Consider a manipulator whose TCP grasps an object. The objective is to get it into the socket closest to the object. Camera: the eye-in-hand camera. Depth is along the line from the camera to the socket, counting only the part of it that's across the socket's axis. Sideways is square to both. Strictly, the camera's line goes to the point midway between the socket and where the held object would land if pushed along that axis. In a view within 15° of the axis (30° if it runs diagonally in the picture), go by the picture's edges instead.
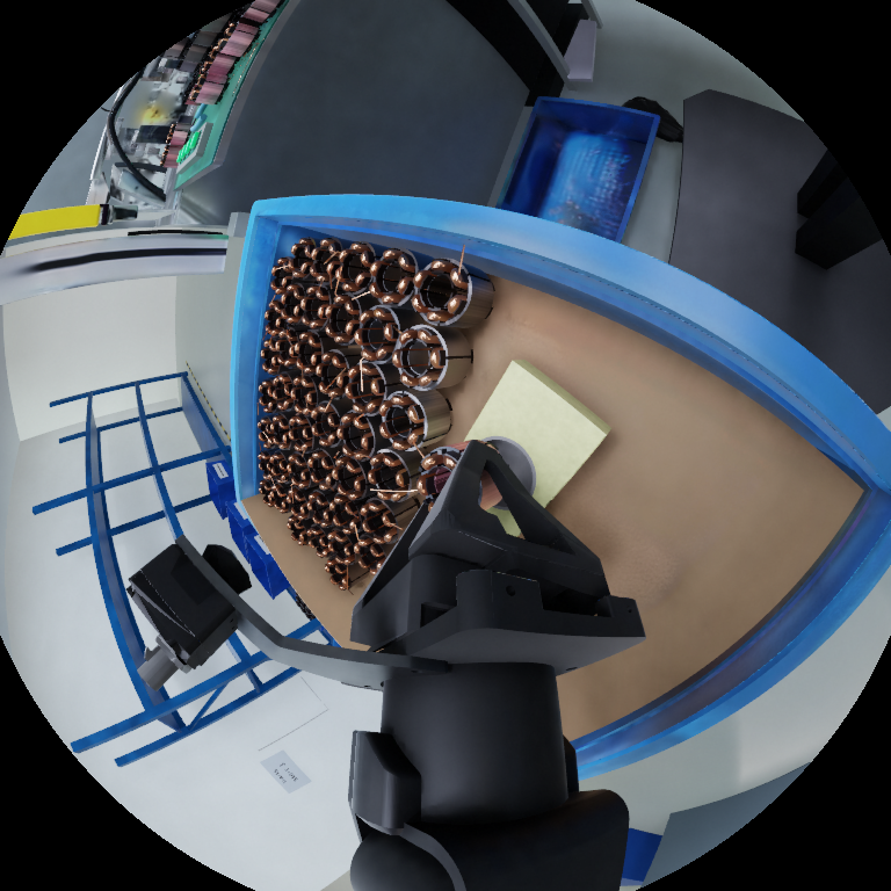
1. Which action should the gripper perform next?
Swing the object's back end 6° toward the bottom of the picture, pivoting on its leading end. Shift the object 6 mm toward the bottom of the picture and 4 mm nearer to the camera. Then slide it straight in.
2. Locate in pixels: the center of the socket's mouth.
(499, 474)
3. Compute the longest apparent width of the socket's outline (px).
71 px
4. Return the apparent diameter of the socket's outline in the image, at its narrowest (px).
59 px
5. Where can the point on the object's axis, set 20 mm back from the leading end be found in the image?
(460, 481)
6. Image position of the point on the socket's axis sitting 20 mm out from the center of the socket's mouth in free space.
(481, 486)
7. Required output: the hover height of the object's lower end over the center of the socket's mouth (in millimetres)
7 mm
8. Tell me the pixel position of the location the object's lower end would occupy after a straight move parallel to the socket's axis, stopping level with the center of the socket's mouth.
(489, 468)
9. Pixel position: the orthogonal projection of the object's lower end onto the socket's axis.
(493, 478)
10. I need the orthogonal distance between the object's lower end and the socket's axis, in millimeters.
7 mm
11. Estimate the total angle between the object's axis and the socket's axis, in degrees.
6°
